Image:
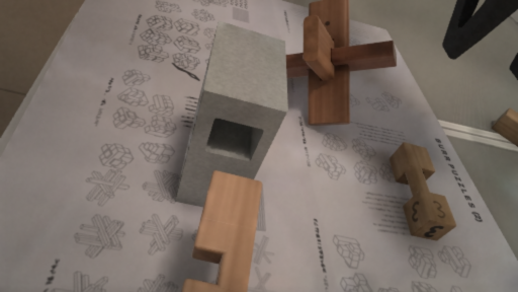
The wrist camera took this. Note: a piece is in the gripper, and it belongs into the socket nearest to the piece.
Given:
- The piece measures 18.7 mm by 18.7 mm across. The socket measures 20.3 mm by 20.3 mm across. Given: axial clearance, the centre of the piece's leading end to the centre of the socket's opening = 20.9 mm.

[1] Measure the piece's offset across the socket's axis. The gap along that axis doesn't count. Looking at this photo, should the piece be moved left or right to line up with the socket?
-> It should be moved left.

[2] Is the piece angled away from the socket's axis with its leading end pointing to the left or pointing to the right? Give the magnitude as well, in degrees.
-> Right, 5 deg

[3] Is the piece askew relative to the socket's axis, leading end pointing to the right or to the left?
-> Right

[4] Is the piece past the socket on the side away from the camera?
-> Yes

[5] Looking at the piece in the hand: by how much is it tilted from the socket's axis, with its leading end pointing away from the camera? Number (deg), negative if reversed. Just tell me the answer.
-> -1

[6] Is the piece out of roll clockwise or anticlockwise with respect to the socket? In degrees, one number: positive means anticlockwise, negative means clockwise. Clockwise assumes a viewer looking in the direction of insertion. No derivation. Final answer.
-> 4
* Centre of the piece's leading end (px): (234, 188)
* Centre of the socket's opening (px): (233, 140)
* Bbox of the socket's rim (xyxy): [204, 117, 264, 161]
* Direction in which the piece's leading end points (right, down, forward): [0.12, -0.72, 0.68]
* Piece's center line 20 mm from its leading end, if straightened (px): (229, 235)
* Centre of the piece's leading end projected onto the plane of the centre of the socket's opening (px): (237, 149)
